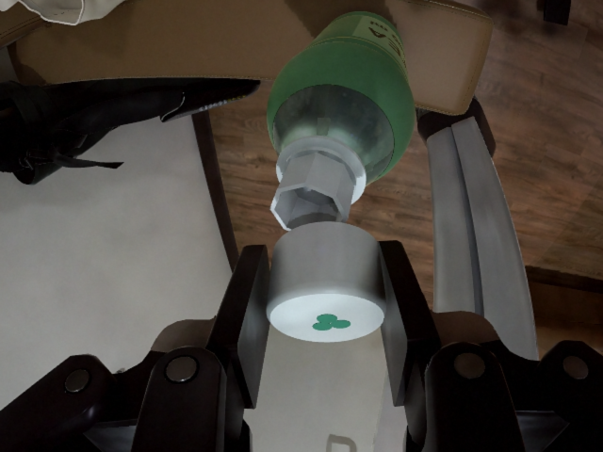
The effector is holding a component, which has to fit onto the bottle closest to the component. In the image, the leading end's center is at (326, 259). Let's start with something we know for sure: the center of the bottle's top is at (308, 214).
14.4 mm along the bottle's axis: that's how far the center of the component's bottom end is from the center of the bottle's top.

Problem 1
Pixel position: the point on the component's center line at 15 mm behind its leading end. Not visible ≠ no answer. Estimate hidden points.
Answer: (327, 307)
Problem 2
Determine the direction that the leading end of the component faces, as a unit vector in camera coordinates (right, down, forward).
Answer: [0.04, -0.73, 0.68]
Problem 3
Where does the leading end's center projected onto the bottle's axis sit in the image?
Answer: (295, 250)
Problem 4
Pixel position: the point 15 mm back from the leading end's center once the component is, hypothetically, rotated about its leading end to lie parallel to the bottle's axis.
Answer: (314, 306)
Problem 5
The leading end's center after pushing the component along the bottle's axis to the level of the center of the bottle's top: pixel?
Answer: (336, 221)
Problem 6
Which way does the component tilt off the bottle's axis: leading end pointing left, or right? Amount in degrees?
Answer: left, 12°
